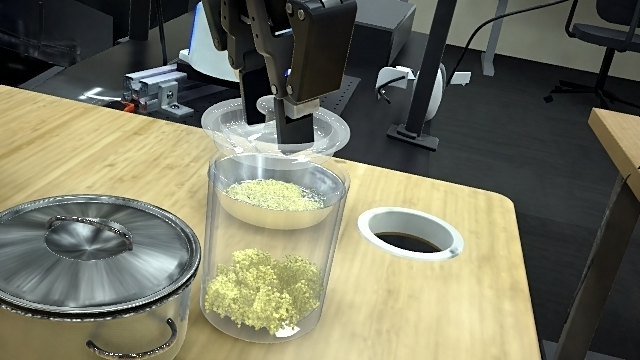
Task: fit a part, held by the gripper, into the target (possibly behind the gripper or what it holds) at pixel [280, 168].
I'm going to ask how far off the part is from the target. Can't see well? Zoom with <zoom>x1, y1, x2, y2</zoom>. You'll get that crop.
<zoom>150, 10, 390, 250</zoom>
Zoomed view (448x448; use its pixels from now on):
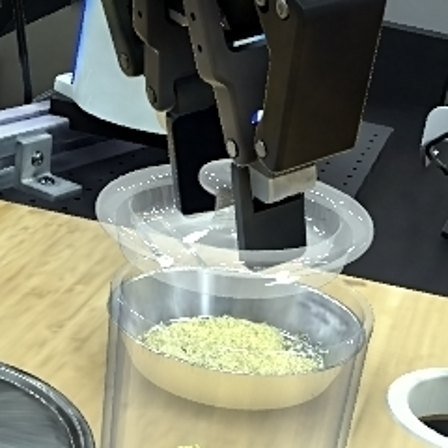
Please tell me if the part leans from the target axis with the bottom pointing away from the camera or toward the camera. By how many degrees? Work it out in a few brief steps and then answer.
If it were straight, the part would be seen about 69° from end-on
It's seen about 67° from end-on
Its tail end leans 69 - 67 = 2° toward the camera, so its bottom points away from the camera
Final answer: away, 2°
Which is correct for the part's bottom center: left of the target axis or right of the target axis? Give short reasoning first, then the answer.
Bottom at [232, 252], target at [244, 295]
Gap along the axis ≈ 9.0 mm
Pushed straight in, it lands at [229, 277]
Its miss has a component of 17.6 px left
Scale that way ≈ 3.03 px/mm
Offset = 17.6 / 3.03 = 5.8 mm
Final answer: left
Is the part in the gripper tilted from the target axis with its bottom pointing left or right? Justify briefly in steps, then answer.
Bottom at [232, 252]
10 mm back along its center line: [235, 224]
If it were straight, that would be at [236, 224]
The difference has a component of 1.3 px left
At about 3.04 px/mm, that's 1.3 / 3.04 = 0.4 mm
Its tail end leans asin(0.4 / 10) = 2° that way, so its bottom points right
Final answer: right
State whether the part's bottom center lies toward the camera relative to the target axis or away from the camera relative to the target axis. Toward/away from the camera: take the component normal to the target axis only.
away
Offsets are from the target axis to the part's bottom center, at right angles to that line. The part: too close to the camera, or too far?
Too far
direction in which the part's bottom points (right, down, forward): [-0.11, 0.89, 0.43]
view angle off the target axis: 68°
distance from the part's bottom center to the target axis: 15.3 mm
